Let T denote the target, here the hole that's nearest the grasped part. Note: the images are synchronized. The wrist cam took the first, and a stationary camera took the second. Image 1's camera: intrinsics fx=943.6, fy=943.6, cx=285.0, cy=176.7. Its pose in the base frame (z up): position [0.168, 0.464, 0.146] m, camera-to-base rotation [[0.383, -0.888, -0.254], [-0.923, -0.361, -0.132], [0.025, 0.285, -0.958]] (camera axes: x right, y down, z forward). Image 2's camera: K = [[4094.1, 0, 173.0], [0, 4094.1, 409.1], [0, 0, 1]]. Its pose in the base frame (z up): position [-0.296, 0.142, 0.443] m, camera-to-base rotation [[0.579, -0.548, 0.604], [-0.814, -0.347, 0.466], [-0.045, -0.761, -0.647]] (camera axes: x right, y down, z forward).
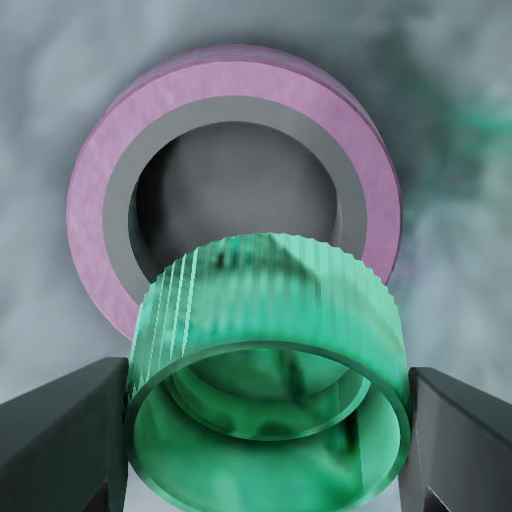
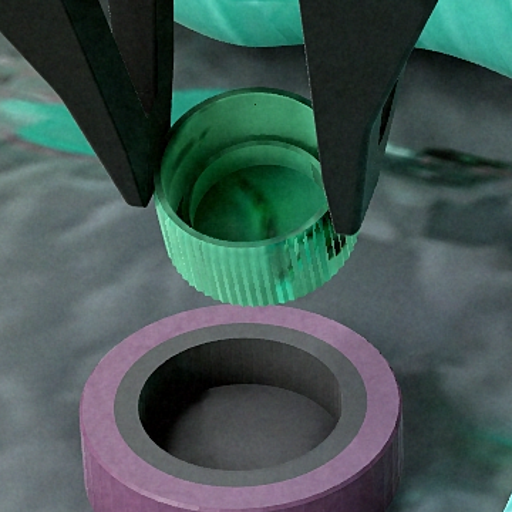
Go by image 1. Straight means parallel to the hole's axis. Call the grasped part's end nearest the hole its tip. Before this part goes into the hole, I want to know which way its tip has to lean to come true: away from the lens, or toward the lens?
Away from the lens
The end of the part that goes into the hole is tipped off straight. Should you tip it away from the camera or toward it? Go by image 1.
away
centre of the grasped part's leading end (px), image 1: (269, 329)
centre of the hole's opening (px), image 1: (235, 225)
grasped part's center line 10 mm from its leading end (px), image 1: (267, 392)
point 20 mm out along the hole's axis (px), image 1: (231, 273)
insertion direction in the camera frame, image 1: [-0.03, -0.29, 0.96]
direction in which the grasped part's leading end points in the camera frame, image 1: [0.00, -0.58, 0.82]
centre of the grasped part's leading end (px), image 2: (262, 227)
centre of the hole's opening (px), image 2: (240, 403)
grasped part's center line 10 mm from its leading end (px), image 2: (255, 191)
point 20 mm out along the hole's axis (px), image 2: (236, 309)
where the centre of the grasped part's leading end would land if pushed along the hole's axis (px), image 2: (270, 406)
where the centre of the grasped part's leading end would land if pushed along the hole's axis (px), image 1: (266, 225)
